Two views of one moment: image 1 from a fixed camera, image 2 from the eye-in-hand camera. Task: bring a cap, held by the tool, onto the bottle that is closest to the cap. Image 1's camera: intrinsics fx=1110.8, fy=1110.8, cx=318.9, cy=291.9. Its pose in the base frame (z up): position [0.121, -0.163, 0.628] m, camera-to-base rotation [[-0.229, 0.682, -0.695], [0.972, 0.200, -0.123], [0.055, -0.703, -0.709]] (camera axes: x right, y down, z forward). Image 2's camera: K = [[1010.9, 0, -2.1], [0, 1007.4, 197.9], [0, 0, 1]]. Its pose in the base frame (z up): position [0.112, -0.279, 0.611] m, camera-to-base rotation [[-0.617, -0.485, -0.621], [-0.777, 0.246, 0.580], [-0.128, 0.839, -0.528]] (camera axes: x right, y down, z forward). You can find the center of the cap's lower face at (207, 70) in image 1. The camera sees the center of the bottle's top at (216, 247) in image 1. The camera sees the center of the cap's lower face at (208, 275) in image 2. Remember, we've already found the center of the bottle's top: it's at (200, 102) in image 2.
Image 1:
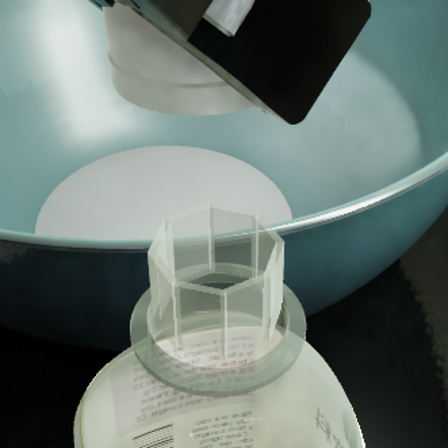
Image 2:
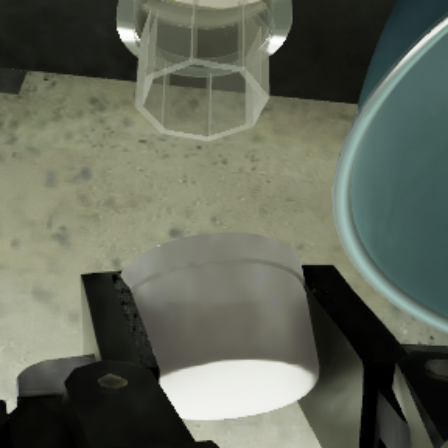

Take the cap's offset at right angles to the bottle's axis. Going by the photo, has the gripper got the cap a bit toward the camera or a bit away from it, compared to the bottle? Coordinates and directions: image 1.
A bit away from the camera, 1.8 mm.
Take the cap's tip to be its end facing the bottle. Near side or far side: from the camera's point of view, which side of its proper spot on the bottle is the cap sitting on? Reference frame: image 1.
Far side
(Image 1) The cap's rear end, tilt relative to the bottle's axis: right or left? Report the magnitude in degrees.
4° left
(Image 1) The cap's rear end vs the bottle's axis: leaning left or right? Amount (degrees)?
4° left
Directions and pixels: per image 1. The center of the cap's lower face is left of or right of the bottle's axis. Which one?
Left
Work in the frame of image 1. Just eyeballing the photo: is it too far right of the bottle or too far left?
It's too far left.
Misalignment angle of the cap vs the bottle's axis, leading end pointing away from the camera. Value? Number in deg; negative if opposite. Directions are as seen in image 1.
-8
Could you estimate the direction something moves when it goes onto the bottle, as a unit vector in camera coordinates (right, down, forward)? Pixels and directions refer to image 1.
[-0.06, 0.70, 0.71]
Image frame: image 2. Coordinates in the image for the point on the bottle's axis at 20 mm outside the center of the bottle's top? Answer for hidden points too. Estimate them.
(197, 194)
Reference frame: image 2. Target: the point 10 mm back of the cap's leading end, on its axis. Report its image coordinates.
(216, 331)
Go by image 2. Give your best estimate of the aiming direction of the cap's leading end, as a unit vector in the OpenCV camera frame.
[-0.03, -0.85, 0.52]
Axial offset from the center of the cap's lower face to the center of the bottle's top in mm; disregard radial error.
35.4 mm
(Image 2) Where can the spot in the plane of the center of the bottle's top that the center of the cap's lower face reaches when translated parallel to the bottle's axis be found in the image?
(211, 103)
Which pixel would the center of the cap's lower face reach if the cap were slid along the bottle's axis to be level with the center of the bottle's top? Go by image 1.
(210, 240)
